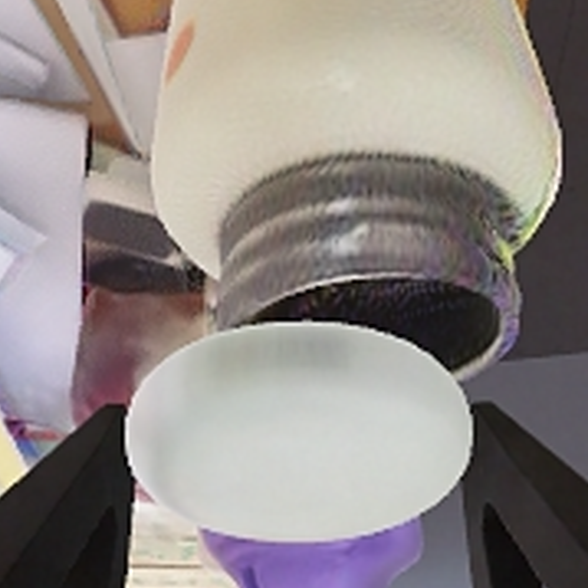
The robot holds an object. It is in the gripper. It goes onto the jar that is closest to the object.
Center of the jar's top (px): (372, 347)
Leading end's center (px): (298, 404)
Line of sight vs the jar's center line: 64 degrees
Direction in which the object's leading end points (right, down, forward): [0.00, -0.70, 0.72]
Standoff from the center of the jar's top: 9.6 mm
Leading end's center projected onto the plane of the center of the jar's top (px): (297, 347)
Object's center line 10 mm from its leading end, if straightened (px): (299, 466)
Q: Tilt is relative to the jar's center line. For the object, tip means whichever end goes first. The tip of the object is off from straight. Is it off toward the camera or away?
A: away
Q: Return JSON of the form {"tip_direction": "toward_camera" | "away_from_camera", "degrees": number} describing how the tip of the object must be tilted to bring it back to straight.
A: {"tip_direction": "toward_camera", "degrees": 10}
